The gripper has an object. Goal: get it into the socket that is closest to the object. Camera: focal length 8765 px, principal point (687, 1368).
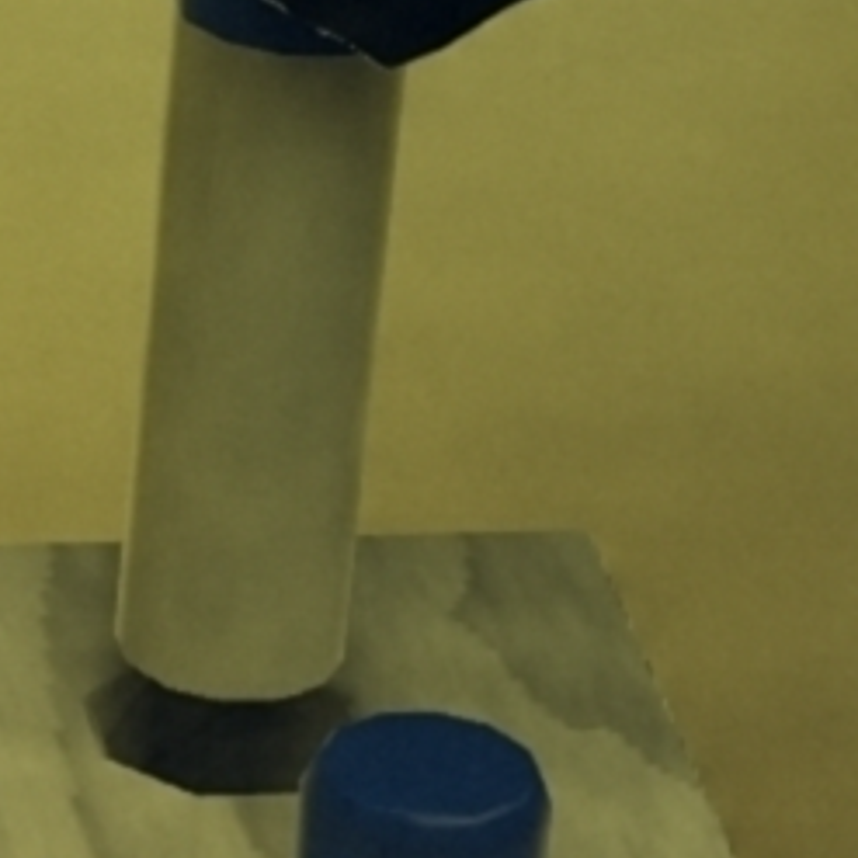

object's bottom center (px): (228, 653)
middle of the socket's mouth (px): (229, 722)
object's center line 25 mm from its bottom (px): (287, 60)
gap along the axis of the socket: 2.9 mm
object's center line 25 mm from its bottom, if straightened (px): (273, 75)
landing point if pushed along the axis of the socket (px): (223, 717)

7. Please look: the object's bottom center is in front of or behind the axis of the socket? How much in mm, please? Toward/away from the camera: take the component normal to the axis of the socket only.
behind, 0.3 mm

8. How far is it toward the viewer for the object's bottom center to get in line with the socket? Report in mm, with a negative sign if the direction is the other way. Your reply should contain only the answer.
0.3

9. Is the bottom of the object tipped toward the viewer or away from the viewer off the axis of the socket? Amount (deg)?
toward, 3°

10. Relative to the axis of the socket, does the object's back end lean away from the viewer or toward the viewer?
away
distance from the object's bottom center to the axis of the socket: 0.4 mm
